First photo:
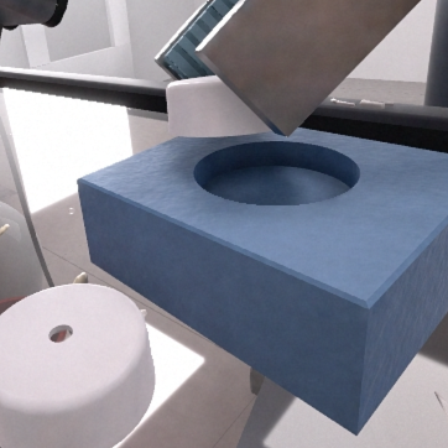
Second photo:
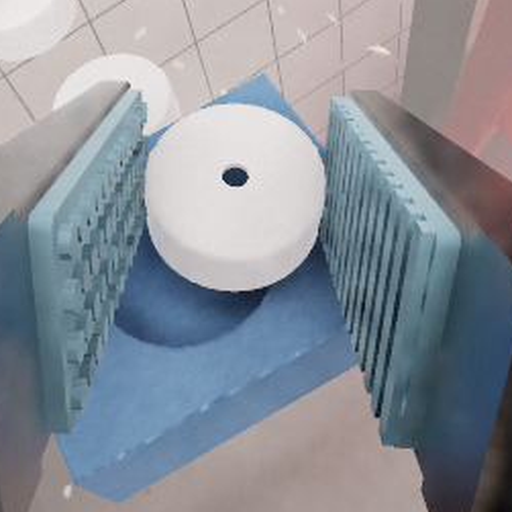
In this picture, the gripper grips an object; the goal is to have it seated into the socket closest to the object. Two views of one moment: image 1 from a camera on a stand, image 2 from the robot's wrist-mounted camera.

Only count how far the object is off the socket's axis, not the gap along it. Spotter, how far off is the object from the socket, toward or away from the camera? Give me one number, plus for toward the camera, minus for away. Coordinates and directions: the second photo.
-1 mm
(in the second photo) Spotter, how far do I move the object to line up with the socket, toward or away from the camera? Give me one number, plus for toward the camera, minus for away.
+1 mm
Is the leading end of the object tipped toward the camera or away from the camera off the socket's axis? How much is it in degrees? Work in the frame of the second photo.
5° away
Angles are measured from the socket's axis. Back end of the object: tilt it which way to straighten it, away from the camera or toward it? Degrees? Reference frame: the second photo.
Away from the camera, 5°
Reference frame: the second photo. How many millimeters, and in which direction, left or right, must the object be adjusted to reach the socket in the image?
11 mm, left
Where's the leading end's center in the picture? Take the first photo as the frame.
[233, 125]
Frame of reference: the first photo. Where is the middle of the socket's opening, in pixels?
[272, 168]
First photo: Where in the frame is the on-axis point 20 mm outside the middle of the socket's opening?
[272, 79]
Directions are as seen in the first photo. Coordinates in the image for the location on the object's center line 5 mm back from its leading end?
[231, 103]
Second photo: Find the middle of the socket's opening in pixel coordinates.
[183, 258]
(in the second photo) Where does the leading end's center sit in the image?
[233, 211]
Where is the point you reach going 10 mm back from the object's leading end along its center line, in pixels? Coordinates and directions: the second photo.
[235, 180]
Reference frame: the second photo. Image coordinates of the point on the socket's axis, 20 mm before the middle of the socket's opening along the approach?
[156, 200]
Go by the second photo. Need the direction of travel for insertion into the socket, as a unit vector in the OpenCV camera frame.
[0.17, 0.41, 0.90]
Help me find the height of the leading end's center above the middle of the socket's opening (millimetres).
8
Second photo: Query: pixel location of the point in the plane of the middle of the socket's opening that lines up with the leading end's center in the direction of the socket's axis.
[239, 233]
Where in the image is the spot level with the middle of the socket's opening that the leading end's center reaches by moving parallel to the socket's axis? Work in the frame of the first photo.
[234, 156]
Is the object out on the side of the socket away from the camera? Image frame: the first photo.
Yes
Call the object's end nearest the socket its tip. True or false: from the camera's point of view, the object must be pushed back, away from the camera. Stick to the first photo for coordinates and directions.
False
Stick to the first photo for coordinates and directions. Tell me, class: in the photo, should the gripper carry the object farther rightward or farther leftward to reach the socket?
It should carry it farther rightward.
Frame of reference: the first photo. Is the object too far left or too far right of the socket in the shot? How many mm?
Left, 8 mm
